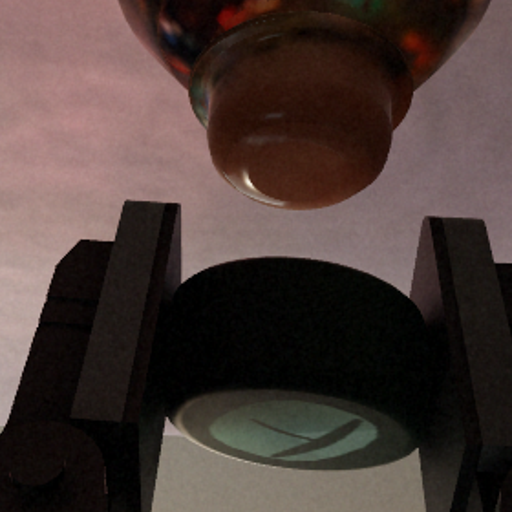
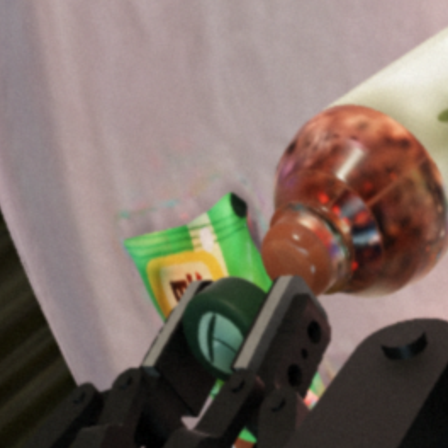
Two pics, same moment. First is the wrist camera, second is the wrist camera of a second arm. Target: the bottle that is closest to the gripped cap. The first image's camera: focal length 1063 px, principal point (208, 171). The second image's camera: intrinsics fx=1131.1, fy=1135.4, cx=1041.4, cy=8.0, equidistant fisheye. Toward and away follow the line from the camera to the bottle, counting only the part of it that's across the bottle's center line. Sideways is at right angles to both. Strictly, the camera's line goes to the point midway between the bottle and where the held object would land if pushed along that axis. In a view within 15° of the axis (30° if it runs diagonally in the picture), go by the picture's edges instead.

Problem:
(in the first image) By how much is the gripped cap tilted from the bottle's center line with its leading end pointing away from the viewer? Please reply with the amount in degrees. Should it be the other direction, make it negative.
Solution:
-4
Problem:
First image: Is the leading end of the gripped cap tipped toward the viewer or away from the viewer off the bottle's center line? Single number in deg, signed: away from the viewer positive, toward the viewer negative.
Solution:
-4
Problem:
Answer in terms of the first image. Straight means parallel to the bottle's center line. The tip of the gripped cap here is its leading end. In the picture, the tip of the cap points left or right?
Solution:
right
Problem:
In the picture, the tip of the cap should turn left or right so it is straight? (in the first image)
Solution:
left
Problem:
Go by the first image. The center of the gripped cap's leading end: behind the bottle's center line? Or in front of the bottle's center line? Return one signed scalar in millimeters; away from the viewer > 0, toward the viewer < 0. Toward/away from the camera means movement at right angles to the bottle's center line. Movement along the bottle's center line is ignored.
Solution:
-4.1
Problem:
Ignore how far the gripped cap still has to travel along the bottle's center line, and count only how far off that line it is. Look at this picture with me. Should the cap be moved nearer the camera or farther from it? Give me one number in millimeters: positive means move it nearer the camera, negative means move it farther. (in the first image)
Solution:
-4.1 mm
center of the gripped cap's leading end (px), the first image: (296, 309)
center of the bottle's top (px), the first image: (299, 173)
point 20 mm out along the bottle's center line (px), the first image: (298, 298)
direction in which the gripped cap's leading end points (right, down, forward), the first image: [0.09, -0.84, 0.54]
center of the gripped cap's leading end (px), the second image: (250, 320)
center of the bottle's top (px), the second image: (286, 270)
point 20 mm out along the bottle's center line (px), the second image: (251, 301)
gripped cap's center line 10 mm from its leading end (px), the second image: (232, 335)
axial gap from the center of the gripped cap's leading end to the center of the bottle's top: 23.9 mm
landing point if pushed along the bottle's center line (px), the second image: (291, 281)
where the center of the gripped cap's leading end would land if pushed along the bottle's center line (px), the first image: (296, 155)
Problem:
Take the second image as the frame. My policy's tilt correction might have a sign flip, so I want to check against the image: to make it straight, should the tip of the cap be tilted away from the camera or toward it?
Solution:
The tip should be tilted toward the camera.
